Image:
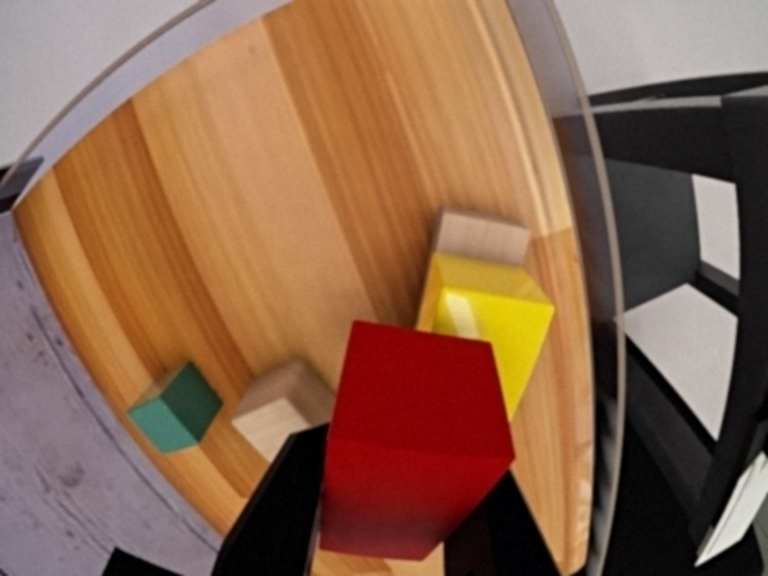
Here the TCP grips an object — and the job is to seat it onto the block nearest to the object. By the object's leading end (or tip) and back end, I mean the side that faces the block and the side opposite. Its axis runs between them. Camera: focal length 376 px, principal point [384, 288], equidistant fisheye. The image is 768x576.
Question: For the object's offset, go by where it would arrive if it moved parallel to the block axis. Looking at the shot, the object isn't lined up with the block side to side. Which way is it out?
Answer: Left
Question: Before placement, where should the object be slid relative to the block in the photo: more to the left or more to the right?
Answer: It should be slid more to the right.
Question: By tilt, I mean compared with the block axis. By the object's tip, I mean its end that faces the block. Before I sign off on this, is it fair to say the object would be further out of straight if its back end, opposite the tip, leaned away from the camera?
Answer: Yes
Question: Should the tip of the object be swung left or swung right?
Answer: It should be swung left.
